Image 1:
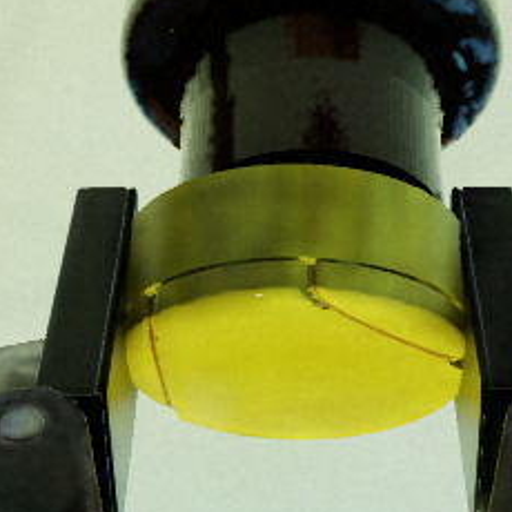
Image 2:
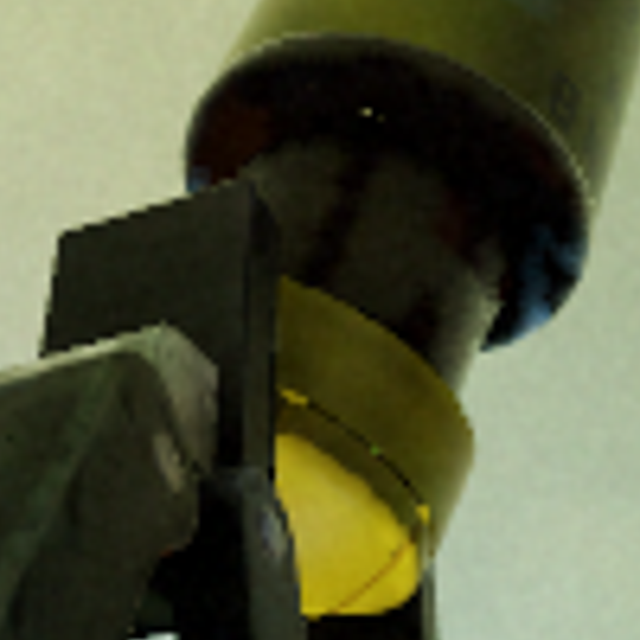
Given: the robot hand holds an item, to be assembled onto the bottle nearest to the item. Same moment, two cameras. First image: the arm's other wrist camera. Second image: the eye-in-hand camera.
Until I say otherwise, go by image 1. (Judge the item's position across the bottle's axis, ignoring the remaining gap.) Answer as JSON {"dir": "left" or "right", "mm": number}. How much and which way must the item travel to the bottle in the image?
{"dir": "right", "mm": 1.7}

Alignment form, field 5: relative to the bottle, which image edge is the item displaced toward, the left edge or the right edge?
Left edge

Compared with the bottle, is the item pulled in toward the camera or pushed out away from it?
Pulled in

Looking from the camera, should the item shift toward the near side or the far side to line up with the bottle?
Far side
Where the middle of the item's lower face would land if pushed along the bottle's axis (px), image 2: [310, 369]
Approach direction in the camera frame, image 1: [0.01, -0.77, 0.64]
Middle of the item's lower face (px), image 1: [296, 246]
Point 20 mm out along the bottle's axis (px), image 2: [239, 530]
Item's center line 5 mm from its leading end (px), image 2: [279, 428]
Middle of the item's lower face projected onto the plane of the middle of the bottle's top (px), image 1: [296, 223]
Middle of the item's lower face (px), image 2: [300, 392]
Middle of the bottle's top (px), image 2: [306, 378]

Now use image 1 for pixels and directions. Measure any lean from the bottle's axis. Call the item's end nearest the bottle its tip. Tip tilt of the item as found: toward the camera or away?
As found, the tip is tilted 6° toward the camera.

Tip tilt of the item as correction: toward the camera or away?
As correction, the tip should be tilted 6° away from the camera.
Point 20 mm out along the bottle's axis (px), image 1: [309, 379]
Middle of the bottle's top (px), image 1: [310, 229]
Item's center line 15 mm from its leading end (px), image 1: [295, 366]

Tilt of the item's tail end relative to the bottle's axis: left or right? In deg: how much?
0°

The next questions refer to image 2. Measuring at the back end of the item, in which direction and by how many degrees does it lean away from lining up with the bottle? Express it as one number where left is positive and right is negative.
+5°
